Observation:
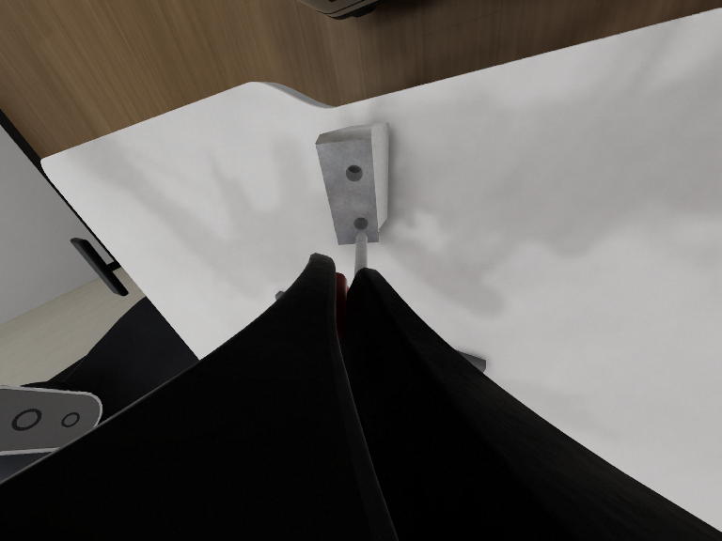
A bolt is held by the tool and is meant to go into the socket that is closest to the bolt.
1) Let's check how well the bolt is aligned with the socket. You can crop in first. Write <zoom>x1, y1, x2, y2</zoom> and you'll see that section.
<zoom>330, 180, 430, 280</zoom>
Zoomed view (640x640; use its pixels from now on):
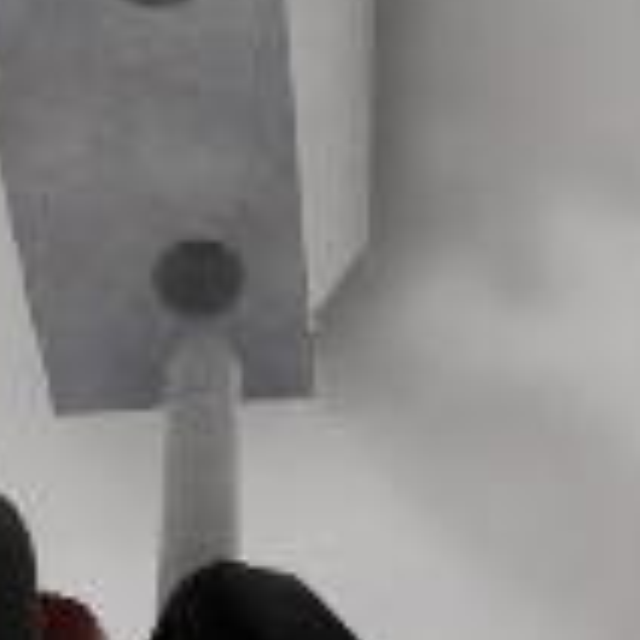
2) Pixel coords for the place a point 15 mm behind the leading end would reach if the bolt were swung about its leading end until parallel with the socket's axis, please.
[200, 457]
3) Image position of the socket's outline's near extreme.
[200, 239]
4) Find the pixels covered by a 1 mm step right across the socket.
11.1
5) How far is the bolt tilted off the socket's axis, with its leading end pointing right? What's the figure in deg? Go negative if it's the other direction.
0
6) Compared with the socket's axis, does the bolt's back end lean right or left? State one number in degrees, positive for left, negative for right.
0
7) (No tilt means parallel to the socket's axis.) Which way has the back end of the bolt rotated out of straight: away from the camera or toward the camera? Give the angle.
Away from the camera, 5°
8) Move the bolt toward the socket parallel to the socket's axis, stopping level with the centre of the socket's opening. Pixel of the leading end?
[207, 260]
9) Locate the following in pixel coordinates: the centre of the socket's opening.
[198, 278]
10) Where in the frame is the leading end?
[204, 340]
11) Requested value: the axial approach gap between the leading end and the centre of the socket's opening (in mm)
12
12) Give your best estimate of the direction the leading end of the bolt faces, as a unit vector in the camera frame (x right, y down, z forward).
[0.02, -0.77, 0.64]
